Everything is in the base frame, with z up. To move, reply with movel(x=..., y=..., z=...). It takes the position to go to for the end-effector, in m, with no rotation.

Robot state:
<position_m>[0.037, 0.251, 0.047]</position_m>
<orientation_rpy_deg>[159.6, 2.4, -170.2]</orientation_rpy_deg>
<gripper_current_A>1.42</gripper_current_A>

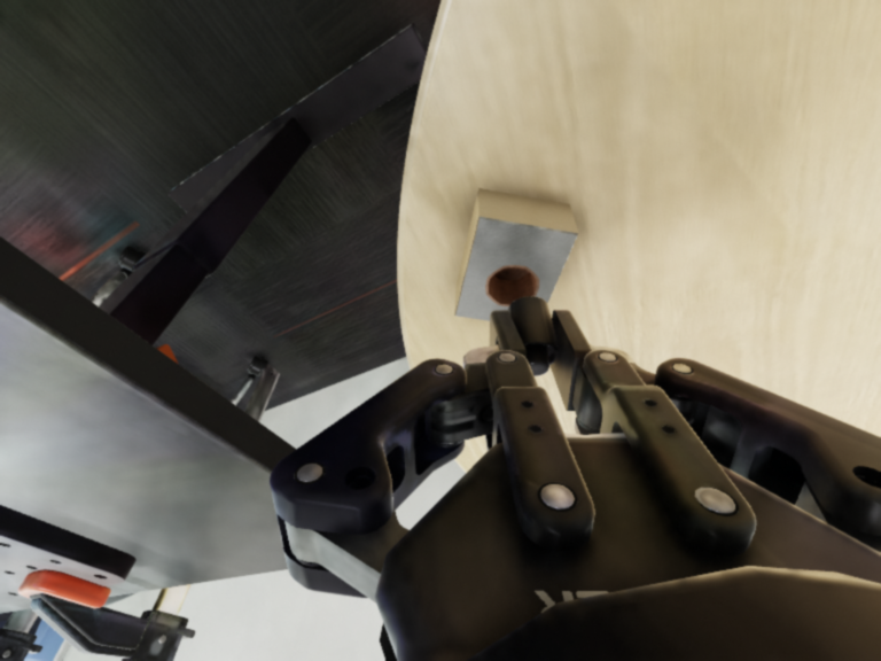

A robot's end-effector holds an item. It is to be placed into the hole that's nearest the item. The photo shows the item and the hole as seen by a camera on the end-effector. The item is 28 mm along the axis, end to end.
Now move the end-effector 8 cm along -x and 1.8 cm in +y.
movel(x=-0.043, y=0.269, z=0.047)
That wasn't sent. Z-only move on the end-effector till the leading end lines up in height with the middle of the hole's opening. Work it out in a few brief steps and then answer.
Now at [0.037, 0.251, 0.047]
Move by [0.000, 0.000, -0.015]
x: 0.037 + 0.000 = 0.037
y: 0.251 + 0.000 = 0.251
z: 0.047 - 0.015 = 0.032
So: movel(x=0.037, y=0.251, z=0.032)
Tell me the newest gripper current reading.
1.42 A
